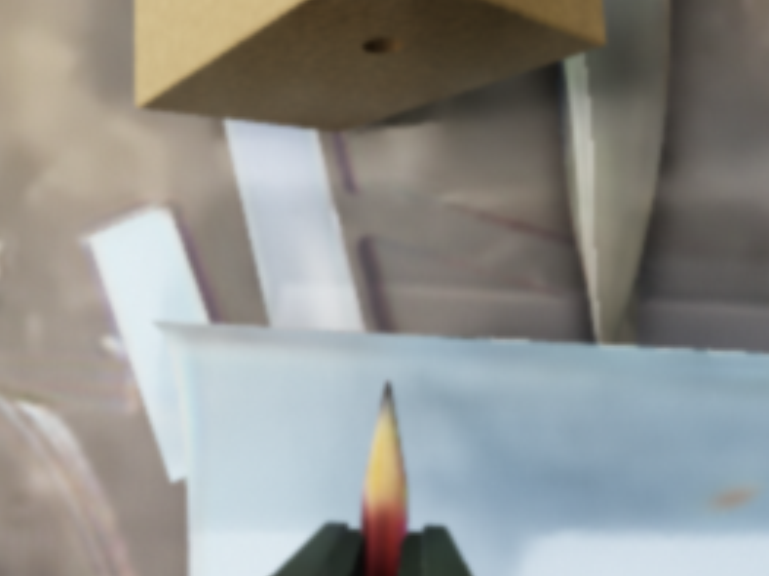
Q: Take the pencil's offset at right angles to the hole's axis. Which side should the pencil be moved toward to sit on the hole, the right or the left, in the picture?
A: right

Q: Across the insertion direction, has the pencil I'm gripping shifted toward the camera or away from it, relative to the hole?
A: It has shifted away from the camera.

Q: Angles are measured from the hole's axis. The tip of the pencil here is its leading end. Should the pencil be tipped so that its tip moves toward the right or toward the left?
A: Its tip should move toward the left.

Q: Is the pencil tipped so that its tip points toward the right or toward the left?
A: Its tip points toward the right.
